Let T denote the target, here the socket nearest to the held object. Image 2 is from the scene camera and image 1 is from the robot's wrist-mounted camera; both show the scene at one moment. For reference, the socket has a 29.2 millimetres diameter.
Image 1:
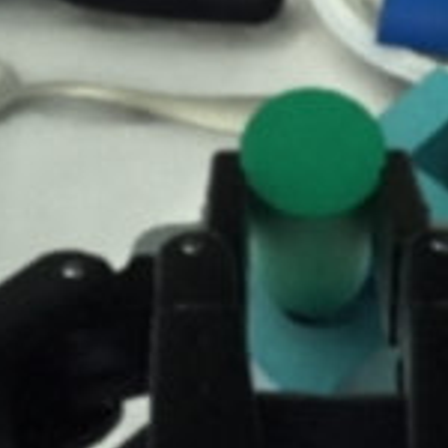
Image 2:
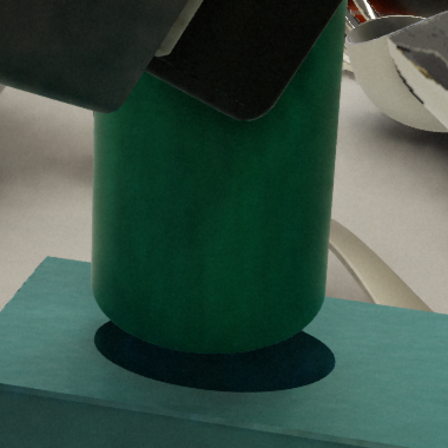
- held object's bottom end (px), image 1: (309, 258)
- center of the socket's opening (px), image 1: (325, 274)
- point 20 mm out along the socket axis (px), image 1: (310, 228)
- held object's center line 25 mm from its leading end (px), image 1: (310, 218)
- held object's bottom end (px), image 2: (207, 287)
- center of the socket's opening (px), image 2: (214, 348)
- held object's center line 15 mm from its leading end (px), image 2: (212, 182)
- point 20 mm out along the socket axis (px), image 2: (230, 190)
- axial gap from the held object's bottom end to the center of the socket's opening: 6.8 mm
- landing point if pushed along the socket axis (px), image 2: (202, 340)
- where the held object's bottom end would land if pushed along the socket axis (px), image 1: (314, 273)

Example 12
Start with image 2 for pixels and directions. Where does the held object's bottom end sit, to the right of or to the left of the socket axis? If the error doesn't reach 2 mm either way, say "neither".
neither

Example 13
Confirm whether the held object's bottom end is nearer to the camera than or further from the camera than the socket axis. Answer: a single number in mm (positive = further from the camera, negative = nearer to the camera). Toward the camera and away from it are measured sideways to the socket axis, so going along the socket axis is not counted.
2.5

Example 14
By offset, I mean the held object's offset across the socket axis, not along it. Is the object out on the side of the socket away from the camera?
Yes

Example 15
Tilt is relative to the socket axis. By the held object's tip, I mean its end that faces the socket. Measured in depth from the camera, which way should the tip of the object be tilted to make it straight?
Toward the camera

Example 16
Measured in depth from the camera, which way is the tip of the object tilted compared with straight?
Away from the camera

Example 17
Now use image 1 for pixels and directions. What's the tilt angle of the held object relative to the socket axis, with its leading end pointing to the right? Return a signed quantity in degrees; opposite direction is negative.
-7

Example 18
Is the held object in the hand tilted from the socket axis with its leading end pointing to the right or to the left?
left

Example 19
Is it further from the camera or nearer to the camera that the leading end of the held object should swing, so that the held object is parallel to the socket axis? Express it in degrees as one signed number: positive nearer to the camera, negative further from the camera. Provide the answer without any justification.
15

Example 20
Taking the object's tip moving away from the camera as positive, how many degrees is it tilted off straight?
15°

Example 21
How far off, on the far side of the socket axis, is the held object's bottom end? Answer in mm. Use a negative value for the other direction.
1.2

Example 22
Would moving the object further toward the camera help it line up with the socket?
Yes
